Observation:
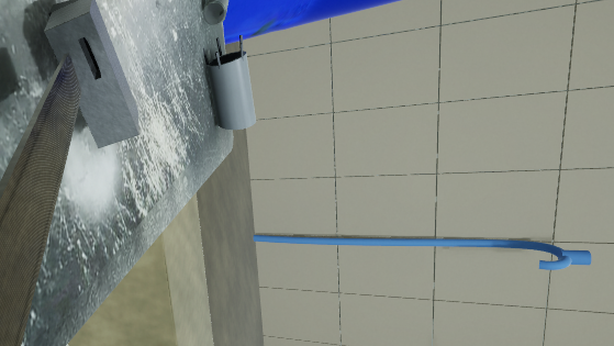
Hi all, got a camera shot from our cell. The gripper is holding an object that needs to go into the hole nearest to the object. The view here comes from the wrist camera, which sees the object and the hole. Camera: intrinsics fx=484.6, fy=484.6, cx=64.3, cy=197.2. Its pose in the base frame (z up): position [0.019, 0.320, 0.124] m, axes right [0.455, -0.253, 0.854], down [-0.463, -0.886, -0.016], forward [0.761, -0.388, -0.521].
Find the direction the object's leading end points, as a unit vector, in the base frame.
[0.94, 0.14, -0.31]
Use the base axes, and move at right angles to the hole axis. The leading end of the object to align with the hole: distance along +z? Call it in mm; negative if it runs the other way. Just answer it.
+4.5
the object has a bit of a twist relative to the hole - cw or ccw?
cw
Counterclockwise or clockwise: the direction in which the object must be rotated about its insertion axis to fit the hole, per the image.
counterclockwise
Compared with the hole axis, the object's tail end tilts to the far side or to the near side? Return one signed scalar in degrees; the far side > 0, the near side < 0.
-2.3
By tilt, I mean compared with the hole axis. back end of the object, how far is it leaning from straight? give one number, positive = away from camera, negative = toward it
-2.3°
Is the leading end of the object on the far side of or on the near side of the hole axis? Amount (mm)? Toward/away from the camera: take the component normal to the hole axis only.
0.7 mm to the near side
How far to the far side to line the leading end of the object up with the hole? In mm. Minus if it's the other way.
+0.7
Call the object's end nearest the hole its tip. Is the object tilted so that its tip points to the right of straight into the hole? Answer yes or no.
yes
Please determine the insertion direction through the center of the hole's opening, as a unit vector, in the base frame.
[0.93, 0.19, -0.32]
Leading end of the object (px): (73,74)
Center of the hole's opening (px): (90,58)
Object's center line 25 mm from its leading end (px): (65,98)
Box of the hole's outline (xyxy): [77, 38, 101, 79]
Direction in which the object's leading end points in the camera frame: [0.13, -0.55, 0.82]
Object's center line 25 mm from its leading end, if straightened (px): (67,101)
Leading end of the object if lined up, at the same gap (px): (87,78)
